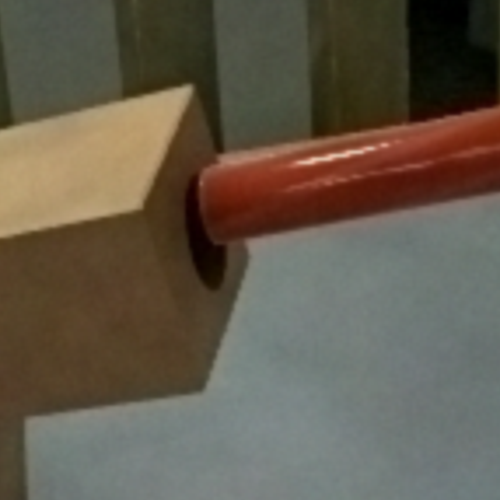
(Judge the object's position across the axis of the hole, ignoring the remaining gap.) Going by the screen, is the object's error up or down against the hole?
The error is up on the screen.
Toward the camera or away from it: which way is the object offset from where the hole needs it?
Toward
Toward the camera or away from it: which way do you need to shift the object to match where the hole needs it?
Away
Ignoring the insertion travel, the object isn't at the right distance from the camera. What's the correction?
Move it farther from the camera.
